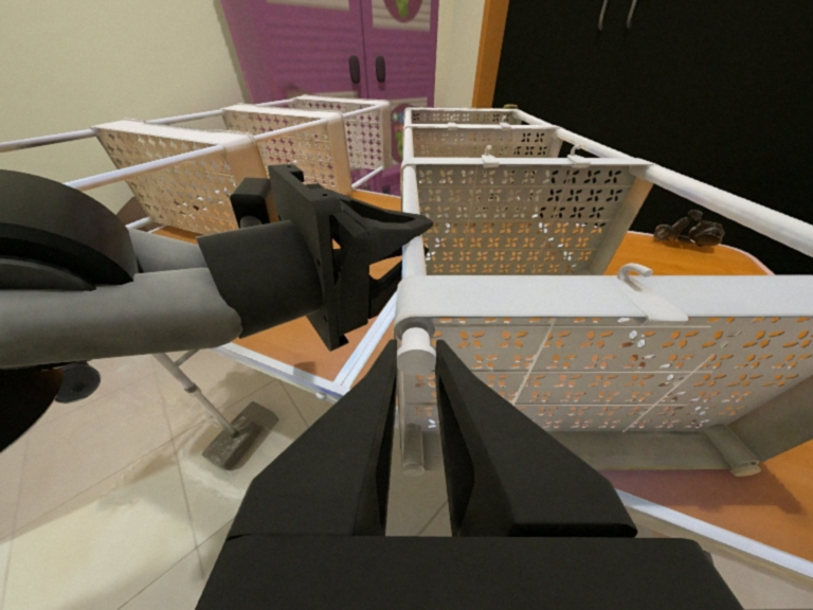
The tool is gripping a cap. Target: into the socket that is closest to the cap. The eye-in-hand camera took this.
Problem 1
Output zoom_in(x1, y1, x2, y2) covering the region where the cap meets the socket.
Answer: zoom_in(370, 280, 480, 390)
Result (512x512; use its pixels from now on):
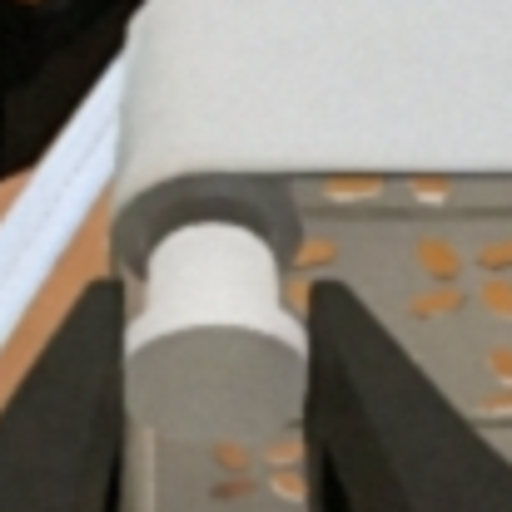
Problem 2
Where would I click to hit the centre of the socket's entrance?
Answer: (209, 243)
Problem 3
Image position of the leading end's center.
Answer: (211, 263)
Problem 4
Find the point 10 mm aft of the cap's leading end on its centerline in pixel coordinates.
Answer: (213, 339)
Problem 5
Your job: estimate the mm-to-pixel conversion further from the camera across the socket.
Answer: 6.7
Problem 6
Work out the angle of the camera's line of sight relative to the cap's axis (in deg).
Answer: 47
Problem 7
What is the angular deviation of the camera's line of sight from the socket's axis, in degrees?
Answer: 47
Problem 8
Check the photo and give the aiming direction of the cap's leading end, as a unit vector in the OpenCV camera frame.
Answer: [0.00, -0.65, 0.76]
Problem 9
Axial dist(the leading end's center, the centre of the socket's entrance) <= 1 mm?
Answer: Yes
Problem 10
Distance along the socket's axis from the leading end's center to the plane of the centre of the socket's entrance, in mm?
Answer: 0.7 mm
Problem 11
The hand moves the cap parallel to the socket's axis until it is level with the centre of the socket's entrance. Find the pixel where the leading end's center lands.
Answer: (211, 258)
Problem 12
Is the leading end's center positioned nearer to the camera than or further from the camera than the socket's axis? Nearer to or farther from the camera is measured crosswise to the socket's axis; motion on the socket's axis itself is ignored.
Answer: Further
